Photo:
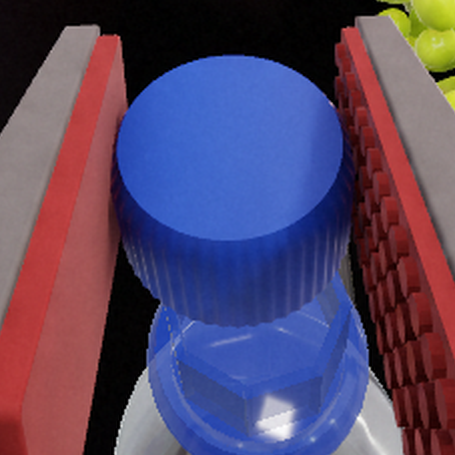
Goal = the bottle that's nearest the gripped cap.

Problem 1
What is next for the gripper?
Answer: Shift the gripped cap 2.0 mm right and 7.7 mm toward the camera. Then push it straight on.
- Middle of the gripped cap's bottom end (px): (234, 212)
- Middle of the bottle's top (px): (254, 295)
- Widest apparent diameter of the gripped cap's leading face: 229 px
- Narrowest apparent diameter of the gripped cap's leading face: 205 px
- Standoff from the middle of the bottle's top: 7.2 mm
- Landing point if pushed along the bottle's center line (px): (236, 241)
